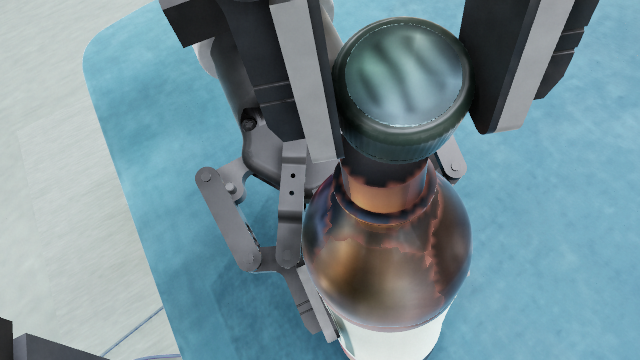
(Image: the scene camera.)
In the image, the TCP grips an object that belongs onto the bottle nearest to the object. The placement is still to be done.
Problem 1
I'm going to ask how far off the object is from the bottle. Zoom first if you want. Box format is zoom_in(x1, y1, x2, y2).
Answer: zoom_in(240, 0, 520, 280)
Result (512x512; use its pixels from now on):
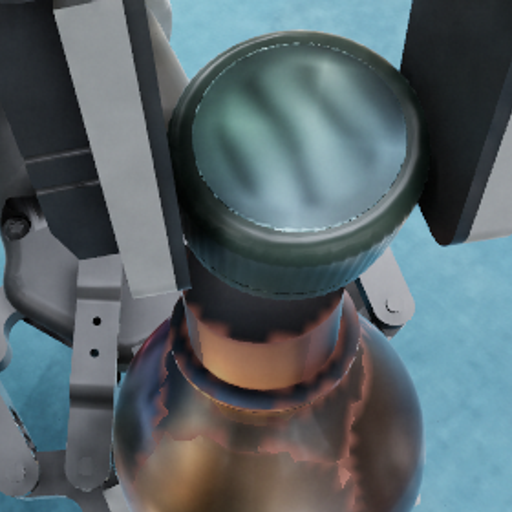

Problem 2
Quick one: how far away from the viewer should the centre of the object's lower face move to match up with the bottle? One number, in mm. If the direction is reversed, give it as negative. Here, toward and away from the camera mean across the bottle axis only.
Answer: 2.3

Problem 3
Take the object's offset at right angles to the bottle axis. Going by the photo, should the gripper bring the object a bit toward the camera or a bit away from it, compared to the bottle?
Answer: A bit away from the camera, 2.3 mm.

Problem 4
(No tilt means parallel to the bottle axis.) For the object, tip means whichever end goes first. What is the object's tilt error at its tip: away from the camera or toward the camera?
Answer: The tip is off by 18.2° away from the camera.

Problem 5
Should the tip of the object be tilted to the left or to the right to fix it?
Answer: The tip should be tilted to the right.
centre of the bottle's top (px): (261, 274)
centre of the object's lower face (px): (284, 197)
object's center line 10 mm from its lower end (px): (292, 159)
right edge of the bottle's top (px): (346, 273)
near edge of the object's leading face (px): (282, 301)
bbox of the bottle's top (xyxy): [180, 214, 346, 343]
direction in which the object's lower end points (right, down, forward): [0.09, 0.27, 0.96]
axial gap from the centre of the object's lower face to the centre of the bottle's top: 19.1 mm
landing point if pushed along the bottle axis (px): (282, 286)
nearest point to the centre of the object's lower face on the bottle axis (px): (260, 185)
